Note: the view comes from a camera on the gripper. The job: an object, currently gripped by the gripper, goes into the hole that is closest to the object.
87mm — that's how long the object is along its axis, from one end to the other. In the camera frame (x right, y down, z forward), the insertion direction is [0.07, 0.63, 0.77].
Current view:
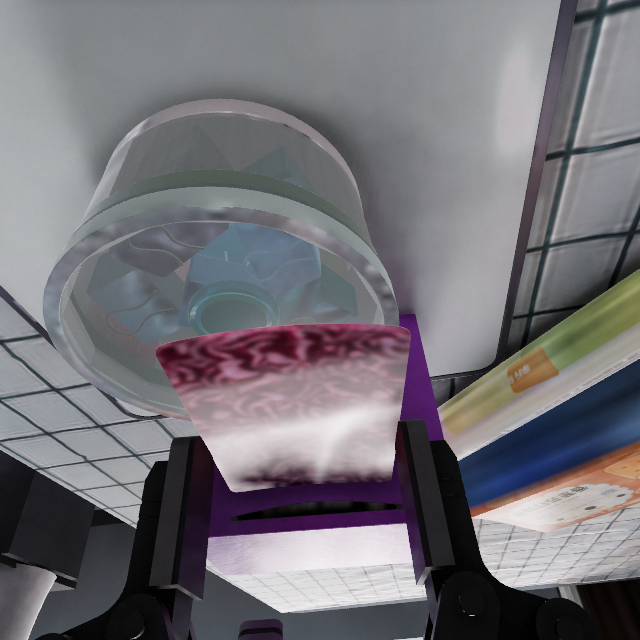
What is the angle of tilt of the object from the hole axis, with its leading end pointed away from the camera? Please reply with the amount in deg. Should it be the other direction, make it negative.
-1

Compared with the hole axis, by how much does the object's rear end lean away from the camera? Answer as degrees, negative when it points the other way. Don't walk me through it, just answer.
1

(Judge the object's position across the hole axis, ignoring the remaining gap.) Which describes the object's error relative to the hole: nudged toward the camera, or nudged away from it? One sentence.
It's nudged away from the camera.

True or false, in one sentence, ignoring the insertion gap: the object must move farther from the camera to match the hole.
False, it must not move farther from the camera.
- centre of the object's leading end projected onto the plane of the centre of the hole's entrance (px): (314, 497)
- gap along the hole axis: 11.9 mm
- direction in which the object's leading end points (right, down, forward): [0.06, 0.65, 0.76]
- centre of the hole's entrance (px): (316, 508)
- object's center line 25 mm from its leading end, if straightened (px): (304, 456)
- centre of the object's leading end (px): (311, 485)
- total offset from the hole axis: 4.1 mm
